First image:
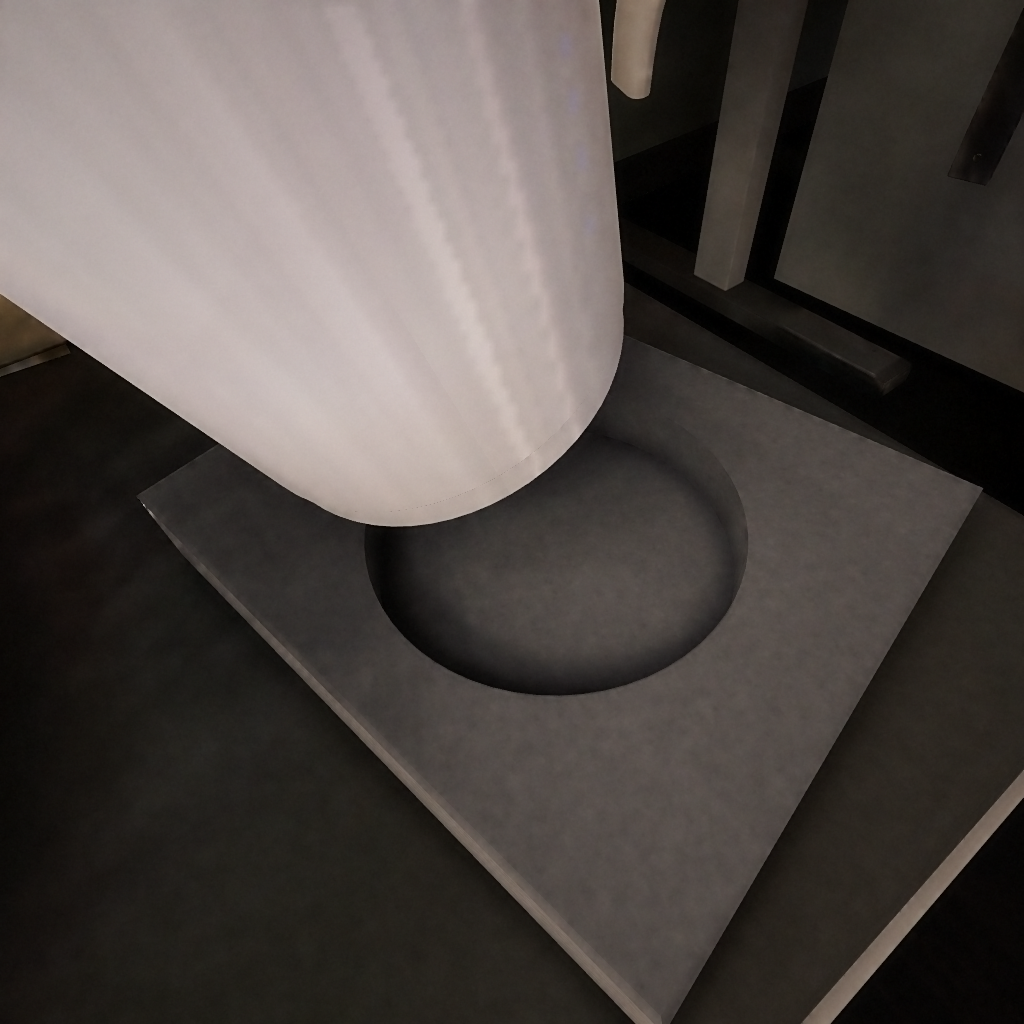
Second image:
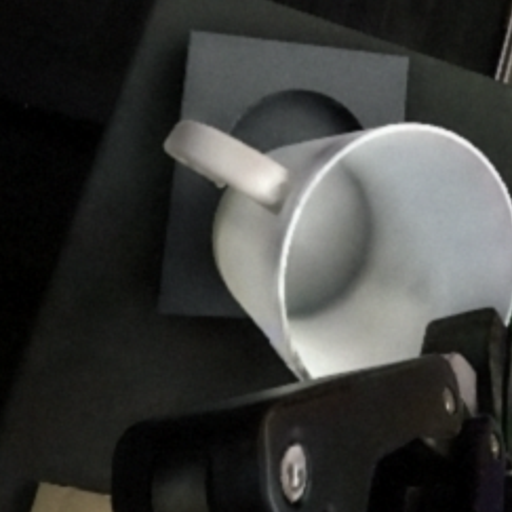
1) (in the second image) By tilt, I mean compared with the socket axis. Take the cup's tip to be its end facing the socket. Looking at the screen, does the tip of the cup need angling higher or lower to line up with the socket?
Lower
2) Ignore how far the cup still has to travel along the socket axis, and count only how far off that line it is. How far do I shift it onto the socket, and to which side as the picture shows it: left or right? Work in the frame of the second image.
2.7 mm to the right
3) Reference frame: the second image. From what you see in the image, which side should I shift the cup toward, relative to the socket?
The right
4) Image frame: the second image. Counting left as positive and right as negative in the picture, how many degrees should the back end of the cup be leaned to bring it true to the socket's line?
18°
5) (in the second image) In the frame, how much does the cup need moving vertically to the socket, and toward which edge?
25.2 mm, toward the top edge
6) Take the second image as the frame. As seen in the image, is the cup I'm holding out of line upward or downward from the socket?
downward
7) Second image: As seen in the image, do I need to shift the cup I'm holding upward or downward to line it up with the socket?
upward
